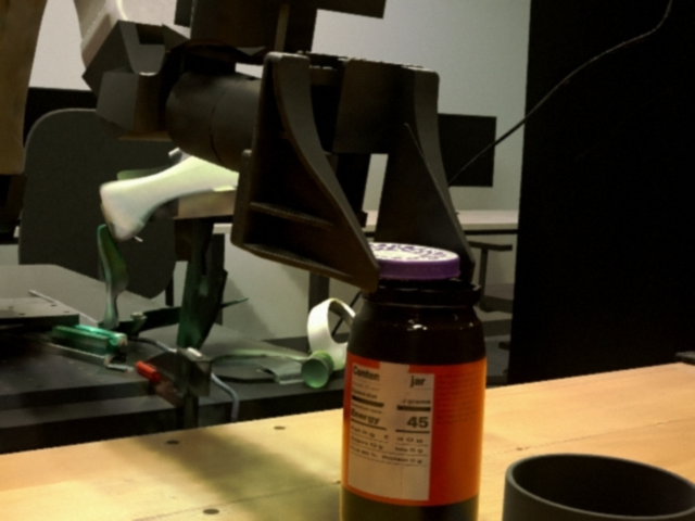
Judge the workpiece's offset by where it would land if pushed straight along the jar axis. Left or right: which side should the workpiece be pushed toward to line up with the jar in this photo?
right
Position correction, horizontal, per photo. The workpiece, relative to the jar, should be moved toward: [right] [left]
Right
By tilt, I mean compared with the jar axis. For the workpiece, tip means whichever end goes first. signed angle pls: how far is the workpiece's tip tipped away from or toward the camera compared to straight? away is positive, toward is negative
+2°
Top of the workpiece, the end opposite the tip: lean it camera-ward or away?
Away
